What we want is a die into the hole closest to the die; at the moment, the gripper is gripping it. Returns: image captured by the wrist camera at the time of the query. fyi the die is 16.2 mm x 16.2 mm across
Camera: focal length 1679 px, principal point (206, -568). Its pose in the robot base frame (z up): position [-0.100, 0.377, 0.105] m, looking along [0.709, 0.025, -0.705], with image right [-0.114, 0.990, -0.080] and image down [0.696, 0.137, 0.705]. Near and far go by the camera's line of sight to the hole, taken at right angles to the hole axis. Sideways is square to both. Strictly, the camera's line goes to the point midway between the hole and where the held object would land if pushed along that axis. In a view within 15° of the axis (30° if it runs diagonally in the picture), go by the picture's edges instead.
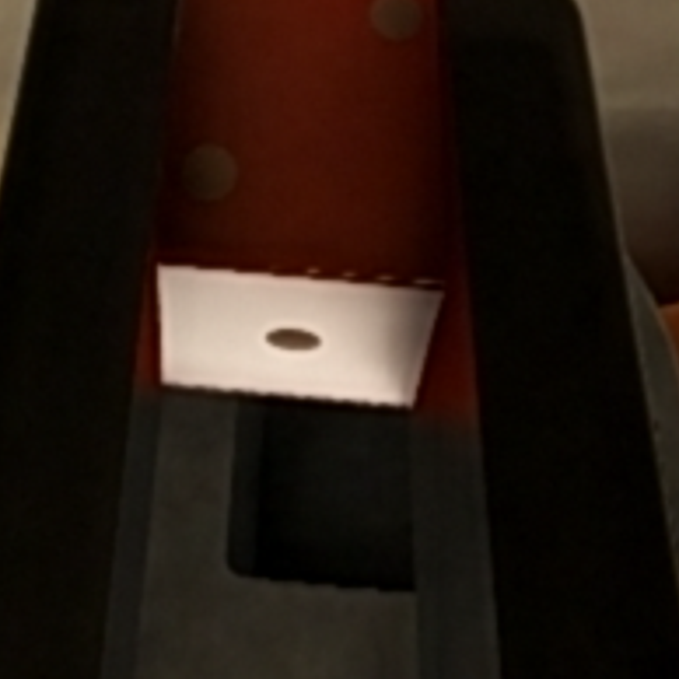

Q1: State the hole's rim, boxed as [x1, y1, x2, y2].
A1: [222, 280, 504, 600]
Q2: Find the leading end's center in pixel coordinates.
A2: (296, 239)
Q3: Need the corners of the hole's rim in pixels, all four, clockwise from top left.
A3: (247, 280), (500, 292), (504, 600), (222, 576)
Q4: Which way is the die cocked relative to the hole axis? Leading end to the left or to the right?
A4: Left
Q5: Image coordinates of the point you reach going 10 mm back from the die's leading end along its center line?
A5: (302, 151)
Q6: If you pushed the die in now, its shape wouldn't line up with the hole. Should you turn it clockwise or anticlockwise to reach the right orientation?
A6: Turn it clockwise.
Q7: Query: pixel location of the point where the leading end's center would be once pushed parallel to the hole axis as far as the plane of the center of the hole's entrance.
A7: (375, 426)
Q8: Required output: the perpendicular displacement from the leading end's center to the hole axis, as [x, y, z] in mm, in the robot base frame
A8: [0.2, -0.6, 0.2]
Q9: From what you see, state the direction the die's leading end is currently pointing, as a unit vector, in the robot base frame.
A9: [0.99, 0.13, 0.06]
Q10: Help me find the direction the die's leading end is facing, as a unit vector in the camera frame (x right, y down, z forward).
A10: [0.01, 0.75, 0.66]
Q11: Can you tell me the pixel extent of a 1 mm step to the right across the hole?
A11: 15.3
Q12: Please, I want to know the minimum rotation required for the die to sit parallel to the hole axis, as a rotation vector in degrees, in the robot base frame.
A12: [-1, 3, 11]
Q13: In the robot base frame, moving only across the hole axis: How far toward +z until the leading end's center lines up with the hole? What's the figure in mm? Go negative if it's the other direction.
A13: 0.2
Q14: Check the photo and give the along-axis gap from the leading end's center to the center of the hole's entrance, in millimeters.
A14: 33.0
